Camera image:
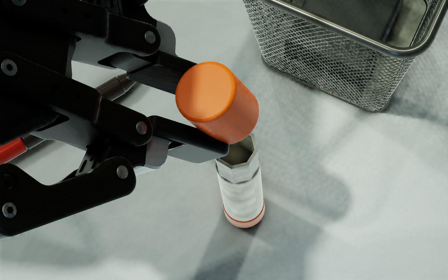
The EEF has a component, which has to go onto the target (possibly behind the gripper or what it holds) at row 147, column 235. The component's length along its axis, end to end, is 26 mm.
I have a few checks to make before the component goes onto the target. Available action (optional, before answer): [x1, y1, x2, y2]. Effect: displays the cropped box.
[150, 40, 300, 190]
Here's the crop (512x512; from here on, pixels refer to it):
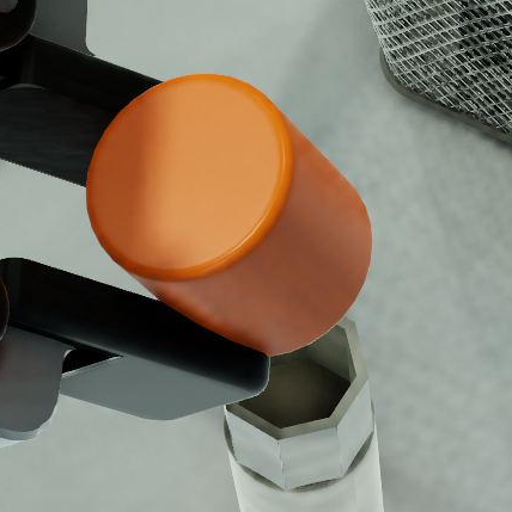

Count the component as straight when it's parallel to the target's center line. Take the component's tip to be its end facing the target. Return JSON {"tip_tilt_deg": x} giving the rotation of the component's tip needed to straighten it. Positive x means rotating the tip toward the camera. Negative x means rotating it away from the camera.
{"tip_tilt_deg": -3.8}

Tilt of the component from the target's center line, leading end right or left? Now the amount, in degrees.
Right, 18.9°

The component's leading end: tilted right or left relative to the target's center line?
Right
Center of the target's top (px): (290, 366)
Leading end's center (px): (275, 259)
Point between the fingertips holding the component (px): (229, 274)
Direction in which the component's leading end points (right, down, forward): [0.38, 0.33, 0.87]
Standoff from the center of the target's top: 38.1 mm
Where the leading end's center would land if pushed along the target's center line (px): (289, 367)
